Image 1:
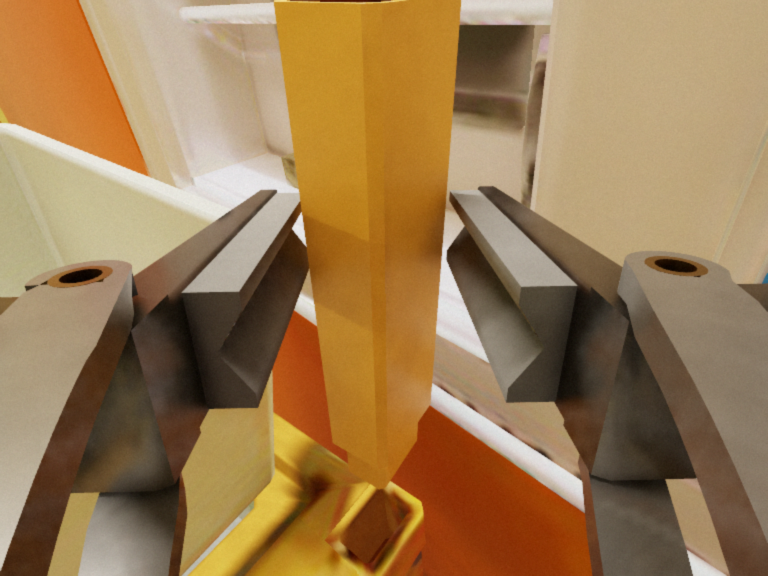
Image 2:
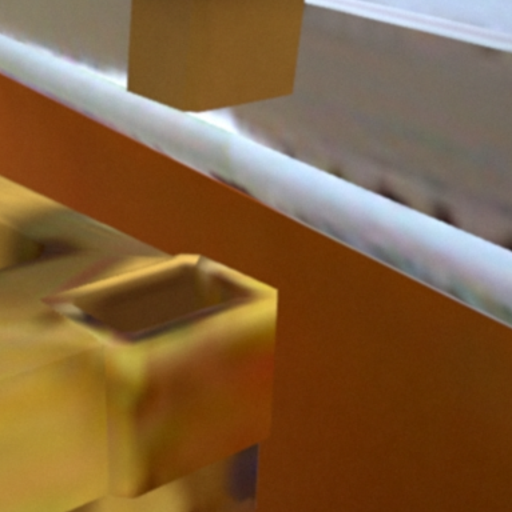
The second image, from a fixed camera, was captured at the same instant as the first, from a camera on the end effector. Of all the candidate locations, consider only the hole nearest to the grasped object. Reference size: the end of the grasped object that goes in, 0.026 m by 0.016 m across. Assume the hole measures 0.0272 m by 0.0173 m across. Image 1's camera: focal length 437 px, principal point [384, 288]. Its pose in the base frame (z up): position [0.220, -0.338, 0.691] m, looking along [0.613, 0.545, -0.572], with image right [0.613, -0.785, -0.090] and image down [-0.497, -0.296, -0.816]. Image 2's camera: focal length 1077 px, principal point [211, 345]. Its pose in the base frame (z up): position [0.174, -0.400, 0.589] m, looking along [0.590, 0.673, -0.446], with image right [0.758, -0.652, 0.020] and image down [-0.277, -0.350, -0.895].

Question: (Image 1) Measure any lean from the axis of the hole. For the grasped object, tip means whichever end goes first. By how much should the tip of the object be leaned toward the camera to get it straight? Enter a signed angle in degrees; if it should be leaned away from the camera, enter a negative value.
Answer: 2°
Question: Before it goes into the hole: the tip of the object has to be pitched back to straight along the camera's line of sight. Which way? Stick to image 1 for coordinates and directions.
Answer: Toward the lens
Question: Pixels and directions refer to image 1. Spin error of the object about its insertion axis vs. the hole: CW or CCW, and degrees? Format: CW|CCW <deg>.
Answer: CCW 6
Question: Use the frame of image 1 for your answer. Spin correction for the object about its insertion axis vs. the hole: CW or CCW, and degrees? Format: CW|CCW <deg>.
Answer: CW 6
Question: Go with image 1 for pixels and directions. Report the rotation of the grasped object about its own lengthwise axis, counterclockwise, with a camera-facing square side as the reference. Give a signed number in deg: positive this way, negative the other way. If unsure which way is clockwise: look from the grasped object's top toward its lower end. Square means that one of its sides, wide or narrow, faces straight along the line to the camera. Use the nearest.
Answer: -34
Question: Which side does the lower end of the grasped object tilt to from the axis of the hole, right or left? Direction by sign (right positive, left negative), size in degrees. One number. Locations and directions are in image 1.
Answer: -4
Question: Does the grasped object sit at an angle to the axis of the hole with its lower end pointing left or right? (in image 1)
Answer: Left
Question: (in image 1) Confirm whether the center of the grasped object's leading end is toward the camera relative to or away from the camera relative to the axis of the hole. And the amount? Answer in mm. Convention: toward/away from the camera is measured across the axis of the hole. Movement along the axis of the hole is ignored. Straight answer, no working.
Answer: Away, 7 mm
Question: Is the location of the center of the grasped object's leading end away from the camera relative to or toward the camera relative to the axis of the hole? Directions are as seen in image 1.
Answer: Away
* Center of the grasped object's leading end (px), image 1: [383, 452]
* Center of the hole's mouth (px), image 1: [374, 523]
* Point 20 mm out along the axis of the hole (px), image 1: [369, 496]
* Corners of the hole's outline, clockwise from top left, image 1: [378, 485], [411, 508], [369, 567], [335, 538]
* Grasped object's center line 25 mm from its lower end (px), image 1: [382, 408]
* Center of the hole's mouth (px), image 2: [159, 297]
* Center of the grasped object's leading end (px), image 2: [211, 90]
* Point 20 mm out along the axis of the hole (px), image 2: [159, 185]
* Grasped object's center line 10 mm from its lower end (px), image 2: [217, 28]
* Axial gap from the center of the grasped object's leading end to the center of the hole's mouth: 34 mm
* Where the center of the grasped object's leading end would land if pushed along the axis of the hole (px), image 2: [207, 281]
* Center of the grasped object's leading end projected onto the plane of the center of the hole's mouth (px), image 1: [390, 501]
